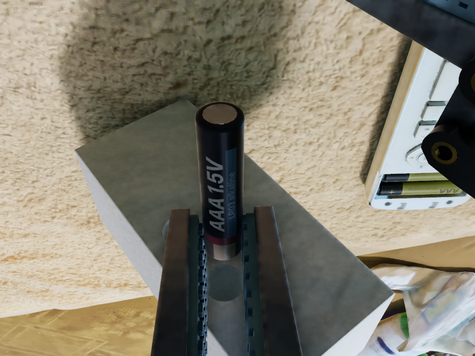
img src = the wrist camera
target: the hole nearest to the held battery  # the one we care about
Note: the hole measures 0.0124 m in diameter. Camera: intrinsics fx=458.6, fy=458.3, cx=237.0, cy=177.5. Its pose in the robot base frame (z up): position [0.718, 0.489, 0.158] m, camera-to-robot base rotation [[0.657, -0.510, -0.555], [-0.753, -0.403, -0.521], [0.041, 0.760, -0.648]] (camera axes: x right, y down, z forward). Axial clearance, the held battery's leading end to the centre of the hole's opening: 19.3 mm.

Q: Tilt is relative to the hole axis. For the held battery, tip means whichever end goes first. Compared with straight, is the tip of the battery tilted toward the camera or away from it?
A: The tip is tilted 6° toward the camera.
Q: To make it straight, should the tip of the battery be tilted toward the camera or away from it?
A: The tip should be tilted 6° away from the camera.
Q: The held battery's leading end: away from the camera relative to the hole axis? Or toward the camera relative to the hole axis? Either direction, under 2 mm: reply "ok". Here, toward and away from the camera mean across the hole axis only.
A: ok
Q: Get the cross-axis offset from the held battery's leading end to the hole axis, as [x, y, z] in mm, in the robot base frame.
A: [-0.1, 0.1, 0.0]
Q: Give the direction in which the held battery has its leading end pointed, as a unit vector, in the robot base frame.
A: [-0.75, -0.65, 0.11]
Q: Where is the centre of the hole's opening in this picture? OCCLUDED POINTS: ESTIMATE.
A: [224, 282]
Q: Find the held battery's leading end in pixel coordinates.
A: [223, 248]
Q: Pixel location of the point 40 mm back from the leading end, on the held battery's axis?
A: [220, 131]
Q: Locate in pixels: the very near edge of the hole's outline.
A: [225, 301]
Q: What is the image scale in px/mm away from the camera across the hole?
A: 3.0
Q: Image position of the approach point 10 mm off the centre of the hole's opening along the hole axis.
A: [223, 265]
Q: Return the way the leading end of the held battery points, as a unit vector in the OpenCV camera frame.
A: [0.00, 0.73, 0.68]
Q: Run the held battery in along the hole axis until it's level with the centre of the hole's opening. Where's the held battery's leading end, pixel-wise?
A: [224, 282]
